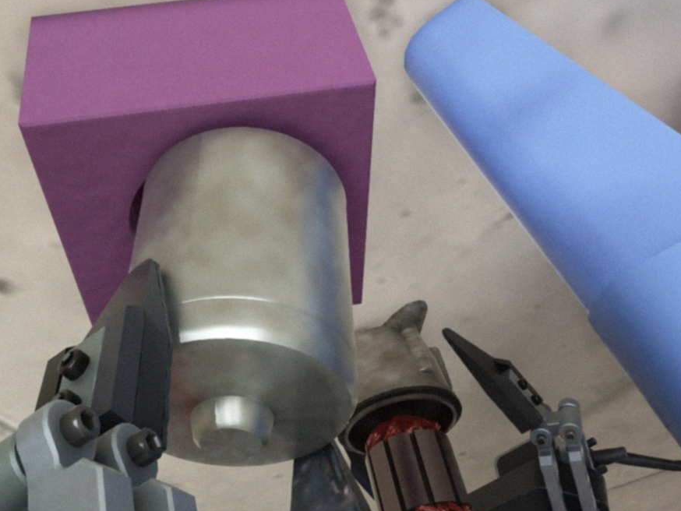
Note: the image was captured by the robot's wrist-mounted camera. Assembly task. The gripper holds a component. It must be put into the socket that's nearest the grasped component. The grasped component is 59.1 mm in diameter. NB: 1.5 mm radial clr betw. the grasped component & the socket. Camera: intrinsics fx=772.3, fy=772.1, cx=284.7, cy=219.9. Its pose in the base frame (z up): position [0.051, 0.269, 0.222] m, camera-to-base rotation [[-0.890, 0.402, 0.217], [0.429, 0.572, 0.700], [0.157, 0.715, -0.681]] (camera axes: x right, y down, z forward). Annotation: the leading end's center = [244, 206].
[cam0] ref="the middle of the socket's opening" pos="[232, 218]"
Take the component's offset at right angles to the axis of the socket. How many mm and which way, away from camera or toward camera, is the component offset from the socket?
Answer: 9.8 mm toward the camera.
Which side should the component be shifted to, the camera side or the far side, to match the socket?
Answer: The far side, 9.8 mm.
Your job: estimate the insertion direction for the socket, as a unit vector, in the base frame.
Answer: [0.00, 0.00, -1.00]
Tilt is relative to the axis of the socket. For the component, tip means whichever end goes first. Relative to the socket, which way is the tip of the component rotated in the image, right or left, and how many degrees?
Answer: Right, 9 degrees
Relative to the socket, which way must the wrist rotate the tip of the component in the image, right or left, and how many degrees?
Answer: Left, 9 degrees
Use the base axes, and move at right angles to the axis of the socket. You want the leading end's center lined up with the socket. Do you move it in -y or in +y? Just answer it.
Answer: +y
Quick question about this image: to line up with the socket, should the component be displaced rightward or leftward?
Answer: It should be displaced leftward.
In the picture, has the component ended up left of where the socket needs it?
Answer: No
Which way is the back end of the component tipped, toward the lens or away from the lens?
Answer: Toward the lens
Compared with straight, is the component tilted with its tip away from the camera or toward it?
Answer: It's tilted with its tip away from the camera.
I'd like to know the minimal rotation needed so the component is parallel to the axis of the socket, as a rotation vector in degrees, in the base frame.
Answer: [-5, -8, 0]
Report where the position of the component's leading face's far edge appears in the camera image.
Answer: [254, 272]
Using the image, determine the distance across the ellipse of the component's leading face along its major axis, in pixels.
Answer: 203 px
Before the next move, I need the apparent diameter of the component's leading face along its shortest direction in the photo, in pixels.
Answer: 146 px
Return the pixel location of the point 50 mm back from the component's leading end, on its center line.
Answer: [236, 346]
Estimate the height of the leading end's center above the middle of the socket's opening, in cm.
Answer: 0.51 cm
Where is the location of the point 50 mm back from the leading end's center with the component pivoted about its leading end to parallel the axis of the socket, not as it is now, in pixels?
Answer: [269, 347]
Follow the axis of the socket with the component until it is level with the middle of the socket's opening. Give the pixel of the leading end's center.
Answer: [242, 194]
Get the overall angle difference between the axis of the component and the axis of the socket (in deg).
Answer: 9 deg
